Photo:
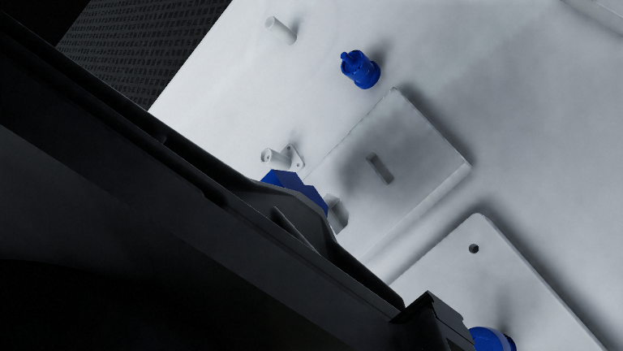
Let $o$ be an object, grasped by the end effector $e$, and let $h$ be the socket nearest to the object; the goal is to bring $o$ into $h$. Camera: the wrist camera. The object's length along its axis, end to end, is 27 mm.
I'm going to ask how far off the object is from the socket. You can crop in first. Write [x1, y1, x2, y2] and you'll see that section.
[280, 150, 380, 250]
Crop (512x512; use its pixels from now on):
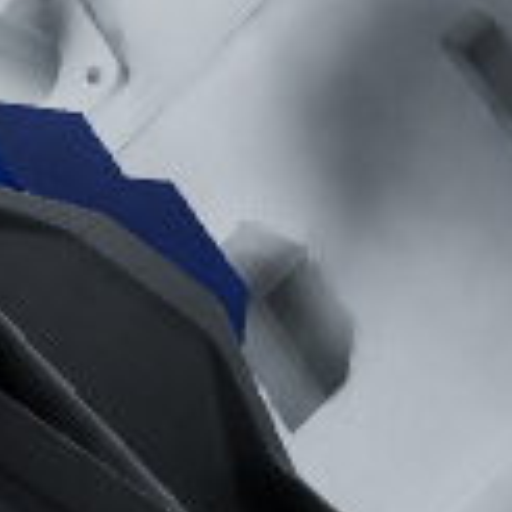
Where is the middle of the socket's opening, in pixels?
[280, 310]
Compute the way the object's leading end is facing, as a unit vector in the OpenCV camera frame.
[0.51, 0.06, 0.86]
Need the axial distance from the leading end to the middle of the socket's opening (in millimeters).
14.6
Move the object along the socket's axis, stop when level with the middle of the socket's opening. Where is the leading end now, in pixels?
[280, 308]
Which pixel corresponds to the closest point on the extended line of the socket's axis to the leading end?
[174, 271]
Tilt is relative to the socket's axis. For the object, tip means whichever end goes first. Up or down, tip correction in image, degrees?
Down 9°
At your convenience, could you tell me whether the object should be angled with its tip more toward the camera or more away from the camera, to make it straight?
Toward
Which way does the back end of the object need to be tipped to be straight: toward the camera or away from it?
The back end needs to be tipped away from the camera.
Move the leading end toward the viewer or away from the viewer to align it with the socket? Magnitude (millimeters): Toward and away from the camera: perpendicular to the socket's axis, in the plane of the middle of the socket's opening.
0.1 mm toward
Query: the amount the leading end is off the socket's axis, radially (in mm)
0.2
